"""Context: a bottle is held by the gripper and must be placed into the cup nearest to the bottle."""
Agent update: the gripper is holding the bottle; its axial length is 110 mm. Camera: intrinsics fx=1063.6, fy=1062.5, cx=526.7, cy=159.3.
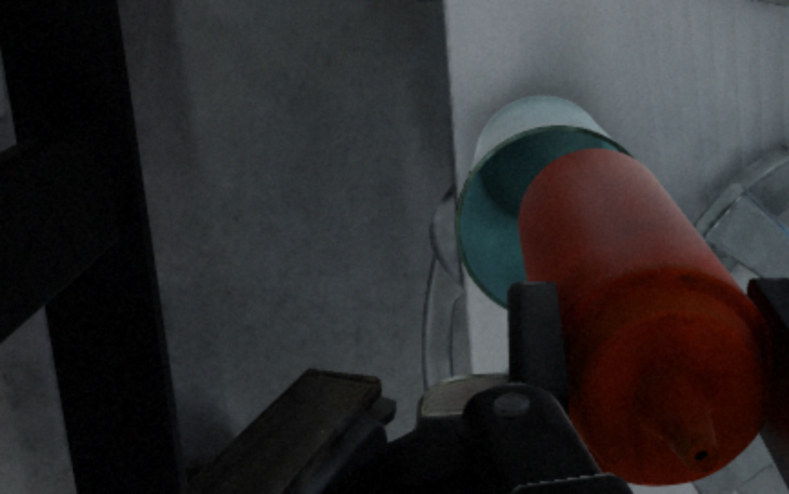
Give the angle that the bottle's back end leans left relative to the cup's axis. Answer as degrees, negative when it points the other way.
-1.2
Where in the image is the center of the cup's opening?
(557, 225)
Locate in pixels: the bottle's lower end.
(593, 220)
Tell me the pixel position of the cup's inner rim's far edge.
(584, 313)
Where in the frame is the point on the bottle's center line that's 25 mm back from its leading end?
(608, 255)
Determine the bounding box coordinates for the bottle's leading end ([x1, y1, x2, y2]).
[518, 147, 667, 292]
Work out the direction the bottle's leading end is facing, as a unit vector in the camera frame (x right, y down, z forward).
[-0.06, -0.23, 0.97]
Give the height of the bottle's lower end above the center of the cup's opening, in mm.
5.6 mm
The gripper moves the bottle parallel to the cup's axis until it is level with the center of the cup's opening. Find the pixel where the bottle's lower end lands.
(590, 213)
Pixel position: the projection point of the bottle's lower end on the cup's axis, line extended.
(559, 233)
